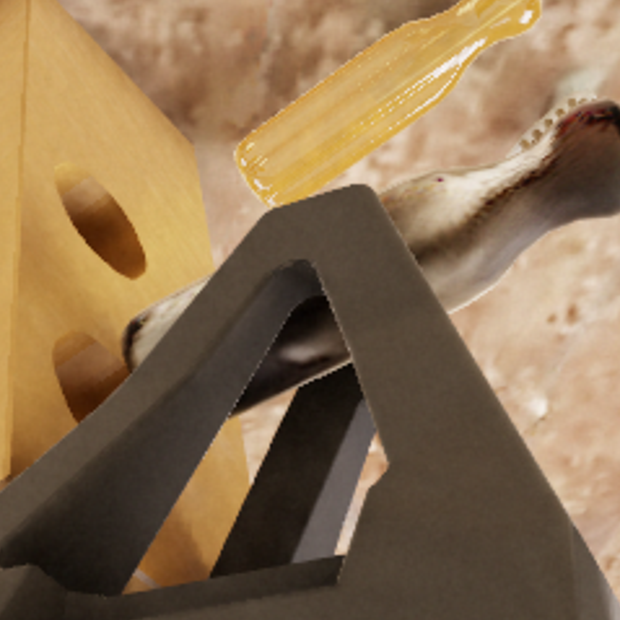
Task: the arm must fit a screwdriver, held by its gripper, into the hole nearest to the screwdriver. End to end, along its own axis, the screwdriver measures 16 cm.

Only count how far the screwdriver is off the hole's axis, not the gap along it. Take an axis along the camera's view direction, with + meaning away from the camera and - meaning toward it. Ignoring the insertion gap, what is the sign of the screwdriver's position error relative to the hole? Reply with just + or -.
+

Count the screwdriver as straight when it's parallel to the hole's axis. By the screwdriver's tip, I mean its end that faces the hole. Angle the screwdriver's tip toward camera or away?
away

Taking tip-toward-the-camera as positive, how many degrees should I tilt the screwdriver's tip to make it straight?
-5 degrees

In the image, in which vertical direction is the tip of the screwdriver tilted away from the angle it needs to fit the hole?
Up

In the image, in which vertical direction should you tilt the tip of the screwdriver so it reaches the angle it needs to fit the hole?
Down
